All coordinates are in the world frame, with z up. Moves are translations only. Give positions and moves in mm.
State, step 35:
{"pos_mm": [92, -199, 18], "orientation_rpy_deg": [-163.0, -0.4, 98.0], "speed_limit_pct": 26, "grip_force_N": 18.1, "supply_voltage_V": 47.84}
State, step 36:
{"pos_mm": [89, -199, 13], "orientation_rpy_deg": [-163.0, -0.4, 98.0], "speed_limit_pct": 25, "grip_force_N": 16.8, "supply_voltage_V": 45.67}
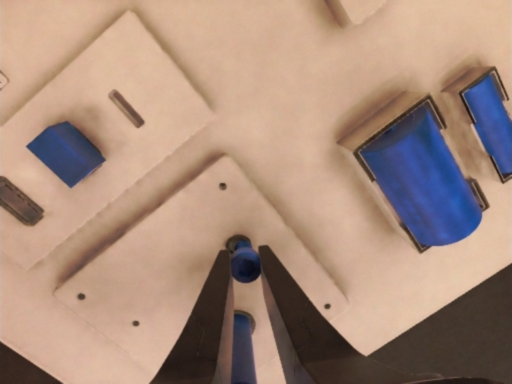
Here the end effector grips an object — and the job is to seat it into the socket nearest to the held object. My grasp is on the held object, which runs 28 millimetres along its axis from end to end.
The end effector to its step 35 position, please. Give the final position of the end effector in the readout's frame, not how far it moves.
[92, -199, 18]
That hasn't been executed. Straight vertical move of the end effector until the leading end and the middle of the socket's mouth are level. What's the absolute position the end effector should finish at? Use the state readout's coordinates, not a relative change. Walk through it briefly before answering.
Now at [89, -199, 13]
Move by [0, 0, -3]
x: 89 + 0 = 89
y: -199 + 0 = -199
z: 13 - 3 = 10
Final answer: [89, -199, 10]
